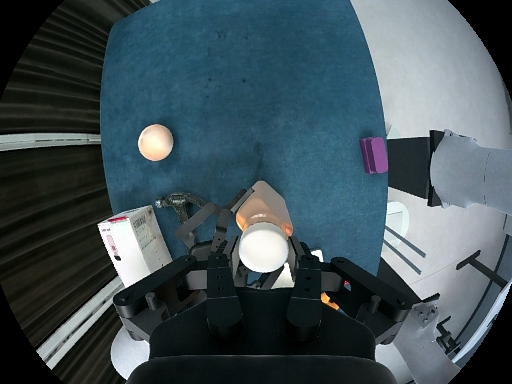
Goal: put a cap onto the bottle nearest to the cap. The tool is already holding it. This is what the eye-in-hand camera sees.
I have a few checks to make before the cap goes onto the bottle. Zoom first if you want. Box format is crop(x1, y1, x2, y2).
crop(220, 180, 320, 280)
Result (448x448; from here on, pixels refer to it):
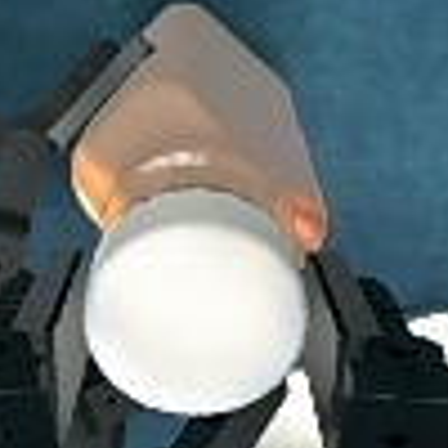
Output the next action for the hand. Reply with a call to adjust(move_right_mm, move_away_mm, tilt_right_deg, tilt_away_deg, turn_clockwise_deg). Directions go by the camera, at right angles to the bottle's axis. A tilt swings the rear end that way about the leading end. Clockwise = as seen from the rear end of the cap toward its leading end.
adjust(-0.3, -0.2, -1, -2, 0)
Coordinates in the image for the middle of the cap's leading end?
(196, 286)
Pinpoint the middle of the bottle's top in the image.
(196, 261)
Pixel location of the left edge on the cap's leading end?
(89, 280)
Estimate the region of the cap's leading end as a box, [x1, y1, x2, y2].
[90, 188, 300, 372]
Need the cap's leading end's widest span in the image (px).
211
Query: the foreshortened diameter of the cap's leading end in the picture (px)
183
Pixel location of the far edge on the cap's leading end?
(190, 372)
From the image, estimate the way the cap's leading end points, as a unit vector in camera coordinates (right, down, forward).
[0.04, -0.23, 0.97]
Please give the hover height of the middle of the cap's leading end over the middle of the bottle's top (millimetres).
10.5
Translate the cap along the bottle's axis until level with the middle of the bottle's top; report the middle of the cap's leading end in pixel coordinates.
(197, 262)
